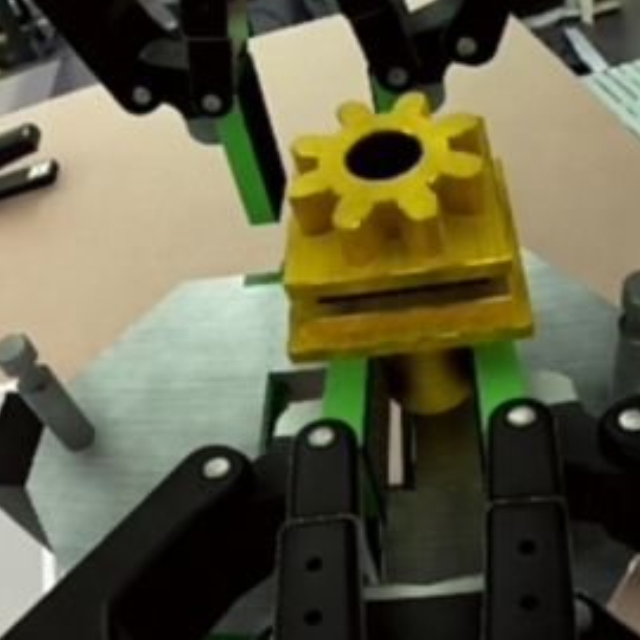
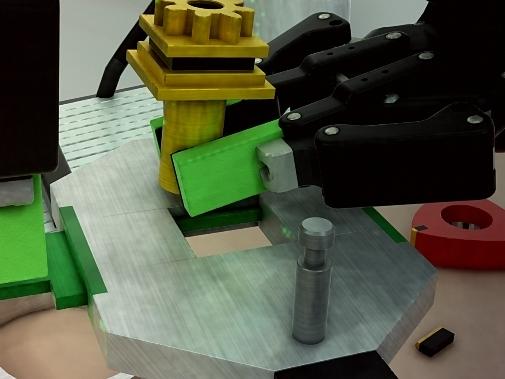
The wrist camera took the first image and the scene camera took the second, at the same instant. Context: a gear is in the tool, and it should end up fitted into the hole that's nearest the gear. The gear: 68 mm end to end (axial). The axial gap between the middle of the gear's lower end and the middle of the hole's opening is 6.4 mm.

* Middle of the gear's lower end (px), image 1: (429, 373)
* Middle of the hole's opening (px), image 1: (335, 428)
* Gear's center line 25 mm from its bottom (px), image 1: (416, 310)
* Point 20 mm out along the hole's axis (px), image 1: (316, 378)
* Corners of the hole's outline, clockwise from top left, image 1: (269, 373), (410, 360), (414, 490), (253, 498)
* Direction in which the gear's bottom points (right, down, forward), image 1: [0.16, 0.72, 0.68]
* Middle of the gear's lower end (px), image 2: (187, 183)
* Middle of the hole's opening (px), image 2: (230, 223)
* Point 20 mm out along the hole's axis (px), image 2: (231, 173)
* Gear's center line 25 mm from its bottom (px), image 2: (193, 121)
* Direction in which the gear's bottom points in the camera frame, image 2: [-0.12, 0.90, 0.43]
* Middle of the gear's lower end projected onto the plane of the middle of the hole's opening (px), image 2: (187, 198)
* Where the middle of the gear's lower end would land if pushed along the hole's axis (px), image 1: (432, 388)

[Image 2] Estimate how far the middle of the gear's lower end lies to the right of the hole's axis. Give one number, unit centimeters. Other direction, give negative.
-1.59

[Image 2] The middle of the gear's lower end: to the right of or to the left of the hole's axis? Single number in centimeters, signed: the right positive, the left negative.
-1.59

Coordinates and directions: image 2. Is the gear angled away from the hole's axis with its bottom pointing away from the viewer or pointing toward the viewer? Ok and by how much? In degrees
1° toward

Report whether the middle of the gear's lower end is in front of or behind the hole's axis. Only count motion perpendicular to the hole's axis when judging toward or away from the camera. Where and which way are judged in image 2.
Behind

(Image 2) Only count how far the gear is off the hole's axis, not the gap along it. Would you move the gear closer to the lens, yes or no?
Yes

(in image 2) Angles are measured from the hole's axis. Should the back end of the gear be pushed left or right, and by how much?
Left, 5°
